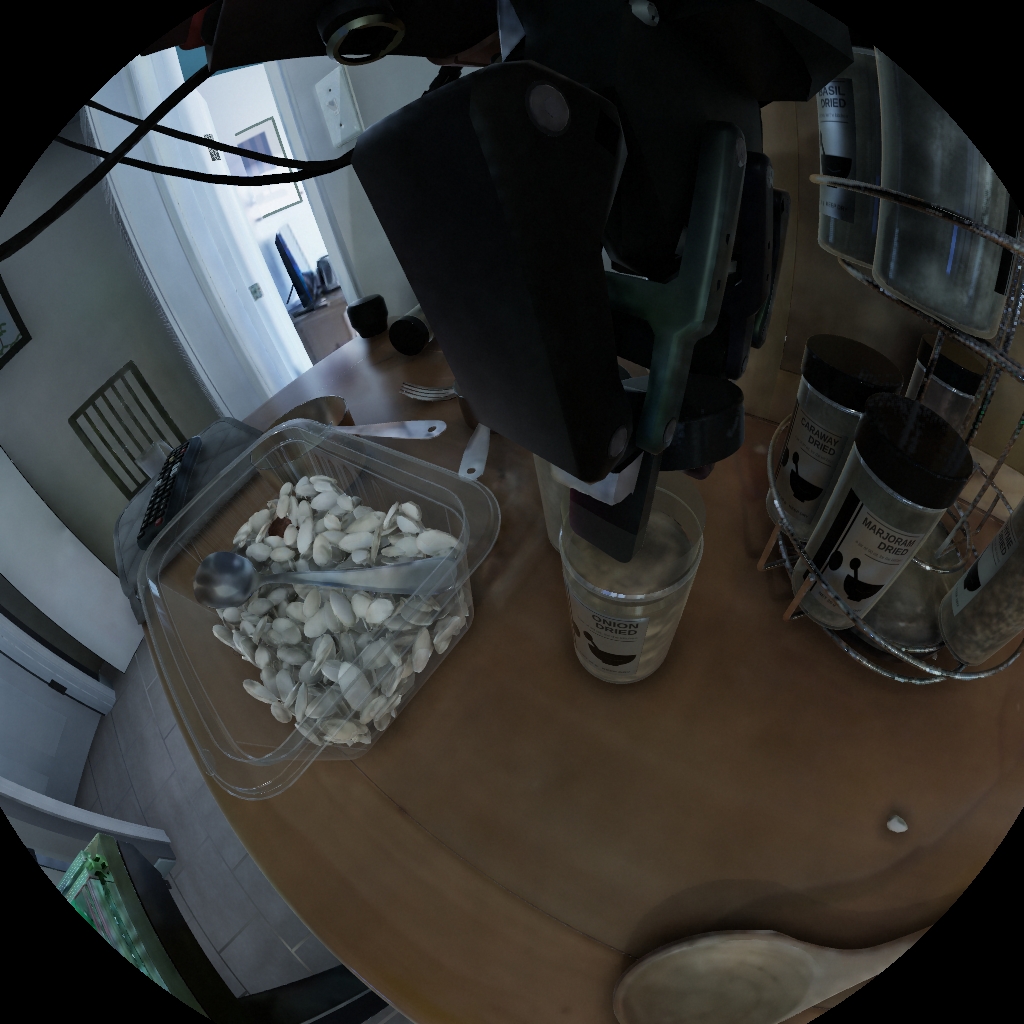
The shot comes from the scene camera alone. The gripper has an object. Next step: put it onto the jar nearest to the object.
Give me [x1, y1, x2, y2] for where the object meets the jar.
[460, 330, 790, 660]
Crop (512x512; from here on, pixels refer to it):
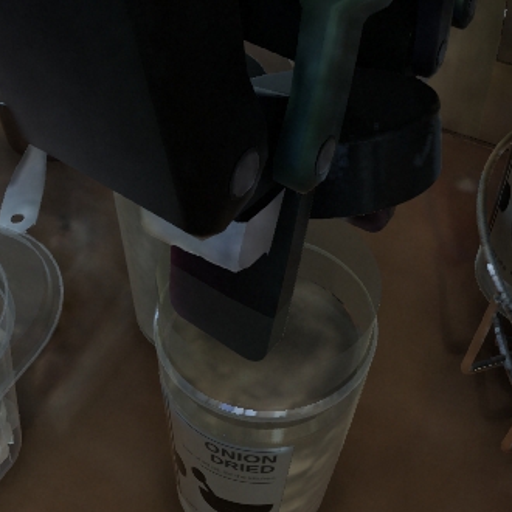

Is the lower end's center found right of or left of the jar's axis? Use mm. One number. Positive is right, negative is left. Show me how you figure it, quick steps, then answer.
Lower end at (320, 163), jar at (269, 273)
Gap along the axis ≈ 8.8 mm
Pushed straight on, it lands at (317, 200)
Its miss has a component of 41.8 px right
Scale that way ≈ 5.48 px/mm
Offset = 41.8 / 5.48 = 7.6 mm
So: 7.6

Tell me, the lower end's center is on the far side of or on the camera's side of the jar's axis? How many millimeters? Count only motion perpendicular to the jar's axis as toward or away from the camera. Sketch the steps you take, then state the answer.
Lower end at (320, 163), jar at (269, 273)
Gap along the axis ≈ 8.8 mm
Pushed straight on, it lands at (317, 200)
Its miss has a component of 78.0 px away from the camera
Scale that way ≈ 3.87 px/mm
Offset = 78.0 / 3.87 = 20.2 mm
So: 20.2 mm to the far side

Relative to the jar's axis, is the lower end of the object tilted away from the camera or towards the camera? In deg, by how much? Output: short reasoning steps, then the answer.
If it were straight, the object would be seen about 52° from end-on
It's seen about 67° from end-on
Its top leans 67 - 52 = 15° away from the camera, so its lower end points towards the camera
So: 15° towards

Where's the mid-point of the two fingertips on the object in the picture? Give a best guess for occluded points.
(289, 270)

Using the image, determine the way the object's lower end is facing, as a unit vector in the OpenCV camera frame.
[0.23, 0.84, 0.49]

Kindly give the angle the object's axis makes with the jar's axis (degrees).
17
